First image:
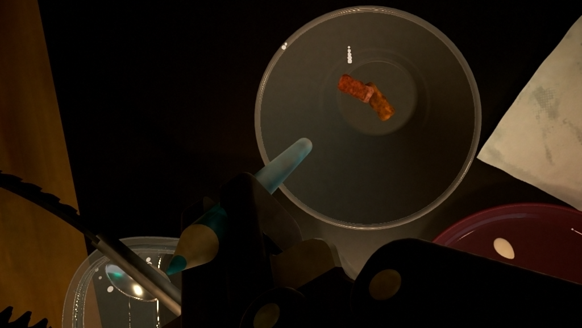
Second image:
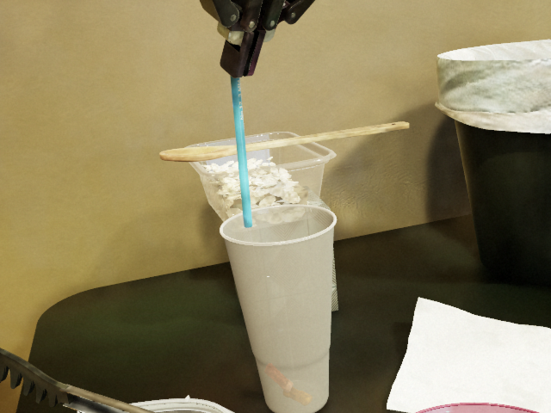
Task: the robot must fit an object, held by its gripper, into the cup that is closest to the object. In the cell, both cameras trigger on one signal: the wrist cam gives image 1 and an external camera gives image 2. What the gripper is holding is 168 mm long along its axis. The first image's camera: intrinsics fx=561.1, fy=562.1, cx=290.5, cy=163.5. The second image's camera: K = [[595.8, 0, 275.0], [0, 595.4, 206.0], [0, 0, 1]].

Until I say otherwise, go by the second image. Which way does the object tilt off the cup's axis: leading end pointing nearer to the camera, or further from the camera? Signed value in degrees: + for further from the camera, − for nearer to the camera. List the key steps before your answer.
If it were straight, the object would be seen about 71° from end-on
It's seen about 73° from end-on
Its rear end leans 73 - 71 = 2° further from the camera, so its leading end points nearer to the camera
Final answer: -2

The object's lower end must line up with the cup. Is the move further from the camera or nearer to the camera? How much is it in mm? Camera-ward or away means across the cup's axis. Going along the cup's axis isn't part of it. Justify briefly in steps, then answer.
Leading end at (248, 227), cup at (277, 222)
Gap along the axis ≈ 2.9 mm
Pushed straight in, it lands at (248, 230)
Its miss has a component of 5.0 px nearer to the camera
Scale that way ≈ 0.39 px/mm
Offset = 5.0 / 0.39 = 12.8 mm
Final answer: Further, 12.8 mm

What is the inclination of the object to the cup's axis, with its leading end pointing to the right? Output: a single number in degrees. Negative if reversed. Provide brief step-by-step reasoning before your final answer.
Leading end at (248, 227)
50 mm back along its center line: (242, 167)
If it were straight, that would be at (241, 167)
The difference has a component of 1.9 px to the right
At about 1.26 px/mm, that's 1.9 / 1.26 = 1.5 mm
Its rear end leans asin(1.5 / 50) = 2° that way, so its leading end points to the left
Final answer: -2

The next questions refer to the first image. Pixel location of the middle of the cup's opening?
(363, 121)

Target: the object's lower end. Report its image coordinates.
(304, 145)

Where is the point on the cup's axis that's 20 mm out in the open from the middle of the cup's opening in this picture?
(361, 126)

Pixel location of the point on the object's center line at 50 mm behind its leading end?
(287, 161)

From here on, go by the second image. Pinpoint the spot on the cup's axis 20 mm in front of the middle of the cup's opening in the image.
(275, 199)

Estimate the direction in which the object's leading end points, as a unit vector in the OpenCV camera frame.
[0.07, 0.96, 0.26]

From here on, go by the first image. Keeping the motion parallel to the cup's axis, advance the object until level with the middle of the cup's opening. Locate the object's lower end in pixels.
(305, 144)
